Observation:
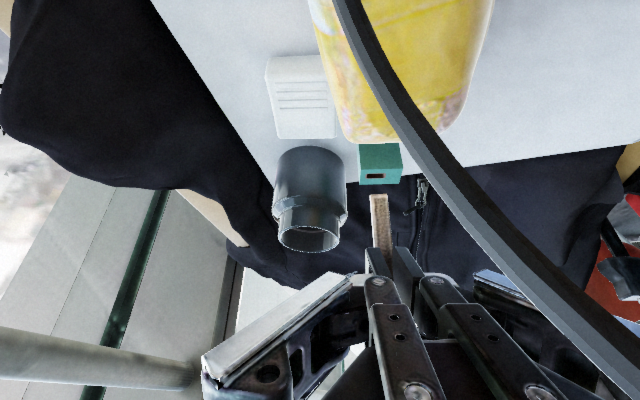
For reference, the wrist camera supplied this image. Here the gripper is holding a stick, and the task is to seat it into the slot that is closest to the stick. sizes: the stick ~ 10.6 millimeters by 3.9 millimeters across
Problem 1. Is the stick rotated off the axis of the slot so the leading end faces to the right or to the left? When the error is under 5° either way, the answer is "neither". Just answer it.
neither
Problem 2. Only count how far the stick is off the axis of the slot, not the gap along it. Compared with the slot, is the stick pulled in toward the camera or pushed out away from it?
Pulled in
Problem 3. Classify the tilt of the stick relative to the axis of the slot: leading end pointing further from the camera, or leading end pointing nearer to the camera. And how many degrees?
9° nearer
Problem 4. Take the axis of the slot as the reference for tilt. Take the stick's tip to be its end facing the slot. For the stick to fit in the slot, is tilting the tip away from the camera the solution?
Yes
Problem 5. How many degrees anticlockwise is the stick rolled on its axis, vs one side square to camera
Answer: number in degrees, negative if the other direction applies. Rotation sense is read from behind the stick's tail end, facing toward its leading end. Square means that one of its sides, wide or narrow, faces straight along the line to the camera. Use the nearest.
-4
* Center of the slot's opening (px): (375, 176)
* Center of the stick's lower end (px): (378, 194)
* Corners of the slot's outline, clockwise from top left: (366, 173), (385, 173), (384, 178), (366, 178)
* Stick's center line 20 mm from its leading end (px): (381, 226)
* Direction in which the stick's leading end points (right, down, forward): [-0.01, -0.91, 0.41]
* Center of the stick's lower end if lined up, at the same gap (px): (378, 196)
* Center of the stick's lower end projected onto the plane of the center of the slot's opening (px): (375, 174)
